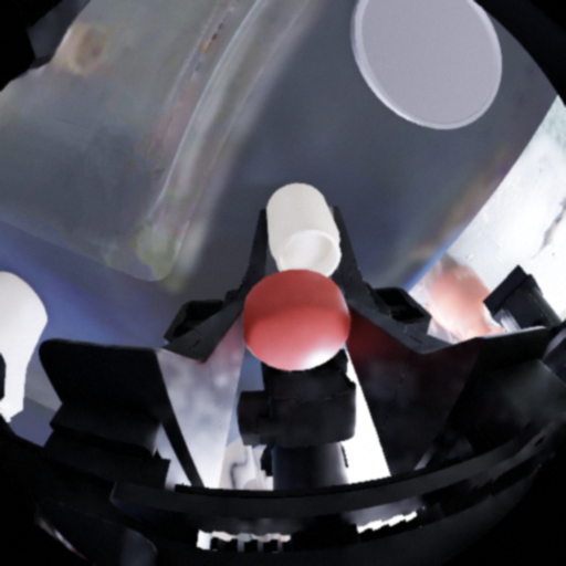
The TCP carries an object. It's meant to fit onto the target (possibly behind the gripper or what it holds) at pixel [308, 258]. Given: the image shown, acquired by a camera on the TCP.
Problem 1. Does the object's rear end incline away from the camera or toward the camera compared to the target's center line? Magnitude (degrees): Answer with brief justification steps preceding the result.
Leading end at [294, 312]
10 mm back along its center line: [296, 329]
If it were straight, that would be at [296, 331]
The difference has a component of 1.6 px toward the camera
At about 1.64 px/mm, that's 1.6 / 1.64 = 1.0 mm
Its rear end leans asin(1.0 / 10) = 6° that way, so its leading end points away from the camera
So: 6° toward
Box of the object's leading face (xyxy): [243, 269, 344, 346]
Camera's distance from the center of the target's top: 14.0 cm
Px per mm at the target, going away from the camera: 1.6
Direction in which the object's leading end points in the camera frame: [-0.06, -0.57, 0.82]
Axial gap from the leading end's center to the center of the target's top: 36.6 mm
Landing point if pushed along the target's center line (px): [287, 260]
